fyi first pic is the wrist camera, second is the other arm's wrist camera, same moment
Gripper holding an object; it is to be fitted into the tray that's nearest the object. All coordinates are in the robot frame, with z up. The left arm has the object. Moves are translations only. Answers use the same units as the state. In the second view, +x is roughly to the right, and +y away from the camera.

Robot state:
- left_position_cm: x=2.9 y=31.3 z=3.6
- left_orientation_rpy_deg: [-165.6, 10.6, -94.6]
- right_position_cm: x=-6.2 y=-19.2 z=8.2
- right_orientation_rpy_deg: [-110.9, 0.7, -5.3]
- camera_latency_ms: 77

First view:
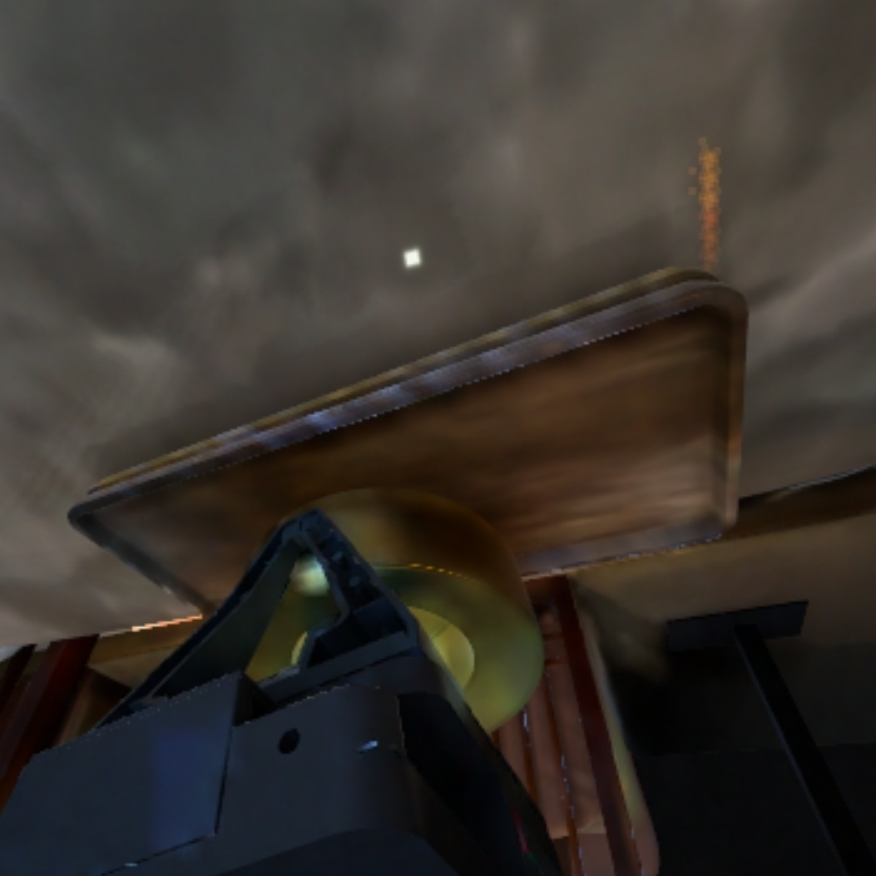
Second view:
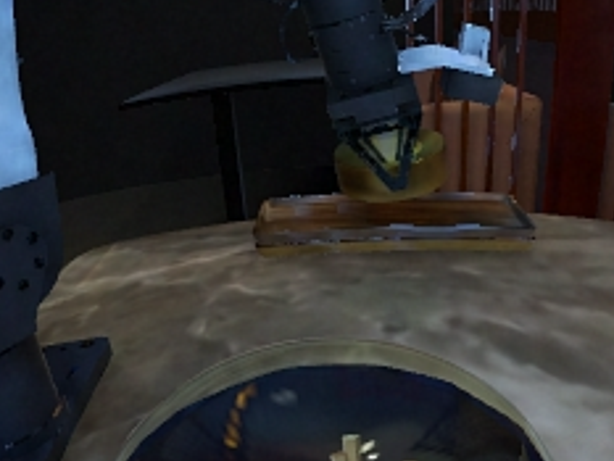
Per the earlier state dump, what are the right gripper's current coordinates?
x=-6.2 y=-19.2 z=8.2
